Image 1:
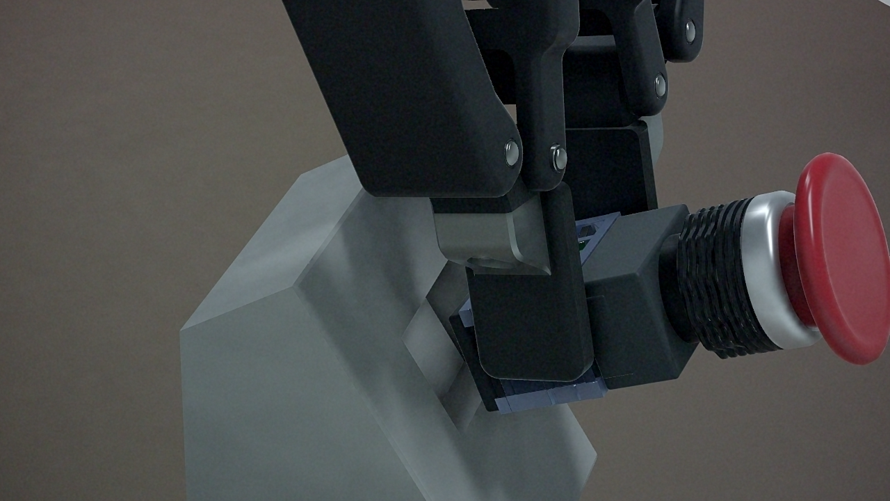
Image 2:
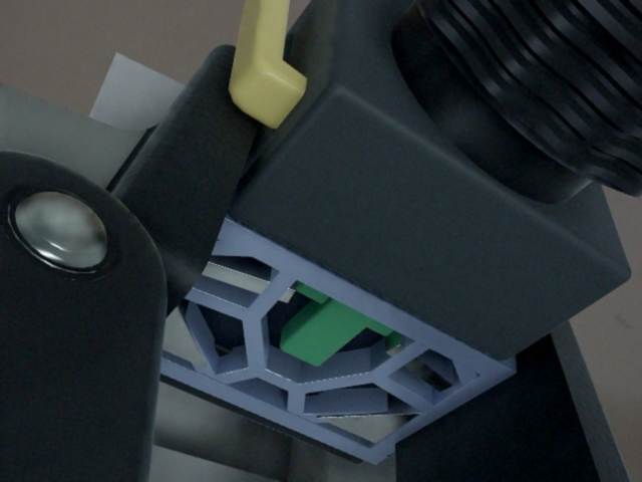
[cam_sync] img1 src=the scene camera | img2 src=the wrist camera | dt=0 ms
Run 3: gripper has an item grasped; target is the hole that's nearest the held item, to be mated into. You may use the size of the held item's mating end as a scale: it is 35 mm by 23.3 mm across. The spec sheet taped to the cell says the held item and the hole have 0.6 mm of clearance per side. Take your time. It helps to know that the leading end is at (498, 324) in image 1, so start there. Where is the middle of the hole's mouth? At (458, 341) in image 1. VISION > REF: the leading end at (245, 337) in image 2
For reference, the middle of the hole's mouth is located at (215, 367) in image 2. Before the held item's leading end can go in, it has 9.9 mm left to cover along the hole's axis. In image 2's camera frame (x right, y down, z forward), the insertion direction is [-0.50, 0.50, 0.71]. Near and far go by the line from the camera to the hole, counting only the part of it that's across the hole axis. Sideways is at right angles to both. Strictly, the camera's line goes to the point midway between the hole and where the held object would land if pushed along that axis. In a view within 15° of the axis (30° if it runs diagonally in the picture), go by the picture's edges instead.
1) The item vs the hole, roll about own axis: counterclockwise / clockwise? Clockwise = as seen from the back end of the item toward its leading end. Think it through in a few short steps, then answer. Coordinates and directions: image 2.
Across its leading end, its midline runs from (111, 275) to (361, 392)
Matched to the hole, that would run from (109, 281) to (361, 385)
So it's rolled about 3° clockwise
=> Clockwise
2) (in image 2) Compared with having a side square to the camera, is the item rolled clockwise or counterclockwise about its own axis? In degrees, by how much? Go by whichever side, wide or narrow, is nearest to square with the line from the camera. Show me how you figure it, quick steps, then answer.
Across its leading end, its midline runs from (111, 275) to (361, 392)
Square to the camera, that would run from (145, 233) to (346, 443)
So it's rolled about 28° counterclockwise
=> 28° counterclockwise
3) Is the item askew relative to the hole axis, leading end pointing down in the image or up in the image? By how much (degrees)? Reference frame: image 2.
0°
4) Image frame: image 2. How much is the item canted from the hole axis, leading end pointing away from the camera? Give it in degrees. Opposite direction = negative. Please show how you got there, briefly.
Leading end at (245, 337)
50 mm back along its center line: (564, 29)
If it were straight, that would be at (541, 52)
The difference has a component of 39.9 px farther from the camera
At about 5.35 px/mm, that's 39.9 / 5.35 = 7.5 mm
Its back end leans asin(7.5 / 50) = 9° that way, so its leading end points closer to the camera
=> -9
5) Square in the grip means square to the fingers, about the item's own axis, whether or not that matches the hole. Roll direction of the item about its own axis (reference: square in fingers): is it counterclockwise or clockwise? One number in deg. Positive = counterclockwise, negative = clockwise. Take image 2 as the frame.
8
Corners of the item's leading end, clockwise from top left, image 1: (510, 238), (547, 329), (486, 414), (445, 318)
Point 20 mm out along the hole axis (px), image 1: (540, 310)
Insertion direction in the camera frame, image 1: [-0.82, 0.32, 0.47]
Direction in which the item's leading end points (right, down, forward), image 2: [-0.57, 0.57, 0.59]
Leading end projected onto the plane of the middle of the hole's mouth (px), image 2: (213, 369)
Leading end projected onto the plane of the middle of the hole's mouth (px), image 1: (457, 339)
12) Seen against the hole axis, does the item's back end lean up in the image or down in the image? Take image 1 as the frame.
Down
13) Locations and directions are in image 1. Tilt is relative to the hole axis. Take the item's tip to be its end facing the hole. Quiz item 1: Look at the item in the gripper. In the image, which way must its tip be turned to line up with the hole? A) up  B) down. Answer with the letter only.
B
